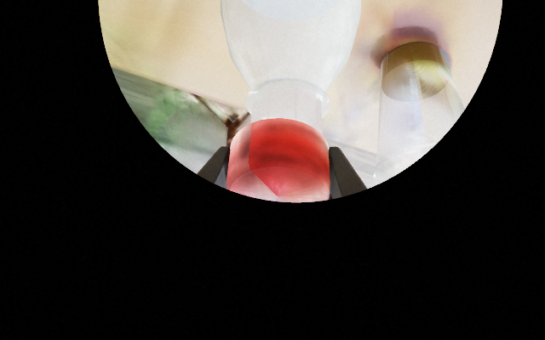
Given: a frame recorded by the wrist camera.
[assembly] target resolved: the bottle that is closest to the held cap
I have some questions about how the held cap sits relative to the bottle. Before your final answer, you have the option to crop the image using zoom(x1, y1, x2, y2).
zoom(100, 0, 360, 260)
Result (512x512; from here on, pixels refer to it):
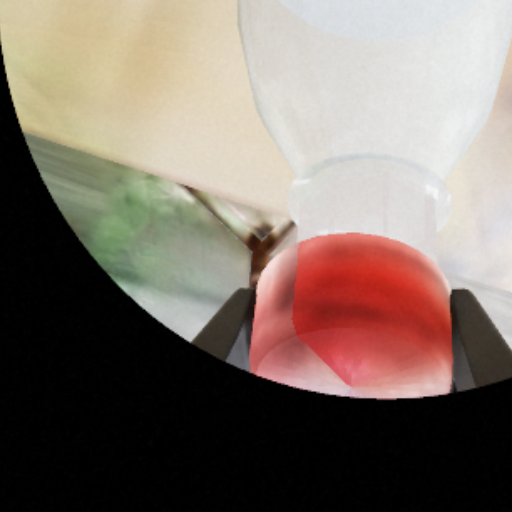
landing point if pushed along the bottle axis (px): (356, 230)
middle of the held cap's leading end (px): (354, 301)
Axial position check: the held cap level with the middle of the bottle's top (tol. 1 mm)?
no
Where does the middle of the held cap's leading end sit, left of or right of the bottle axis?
left
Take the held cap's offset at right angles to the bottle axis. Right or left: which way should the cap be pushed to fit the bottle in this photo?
It should be pushed to the right.
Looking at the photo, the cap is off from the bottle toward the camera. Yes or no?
Yes
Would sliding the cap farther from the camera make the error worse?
No
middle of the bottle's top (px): (367, 272)
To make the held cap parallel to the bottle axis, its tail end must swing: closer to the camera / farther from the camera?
farther
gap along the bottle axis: 1.42 cm
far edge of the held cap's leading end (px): (353, 360)
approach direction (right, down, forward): [0.03, -0.88, 0.46]
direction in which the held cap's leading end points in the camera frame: [0.03, -0.79, 0.61]
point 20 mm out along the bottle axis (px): (364, 369)
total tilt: 10°
